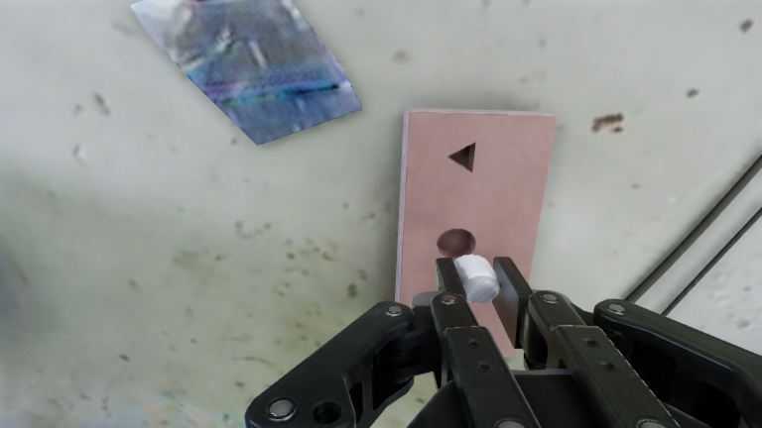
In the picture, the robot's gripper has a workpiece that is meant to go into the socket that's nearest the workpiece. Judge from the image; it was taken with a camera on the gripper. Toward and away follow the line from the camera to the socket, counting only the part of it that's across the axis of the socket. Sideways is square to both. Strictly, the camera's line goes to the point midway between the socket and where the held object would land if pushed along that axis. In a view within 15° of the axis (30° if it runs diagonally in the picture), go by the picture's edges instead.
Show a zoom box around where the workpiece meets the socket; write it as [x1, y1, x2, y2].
[390, 200, 520, 330]
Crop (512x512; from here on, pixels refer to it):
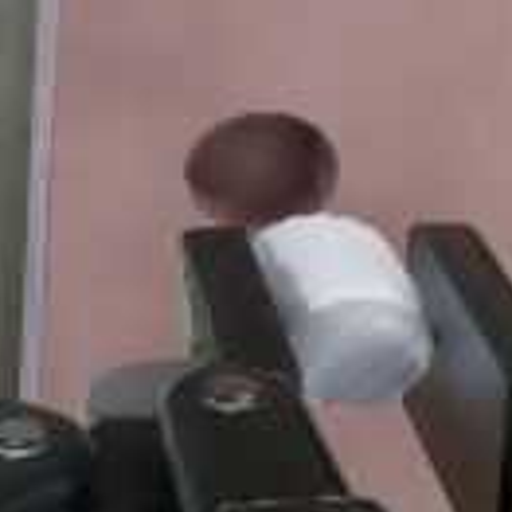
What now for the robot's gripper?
Shift the workpiece 1.8 mm farther from the camera. Then push it straight in.
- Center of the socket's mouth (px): (261, 174)
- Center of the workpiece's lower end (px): (313, 279)
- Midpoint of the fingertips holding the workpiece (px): (320, 305)
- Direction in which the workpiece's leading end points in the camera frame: [-0.05, -0.33, 0.94]
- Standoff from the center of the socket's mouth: 32.4 mm
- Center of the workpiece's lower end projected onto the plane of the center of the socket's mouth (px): (253, 164)
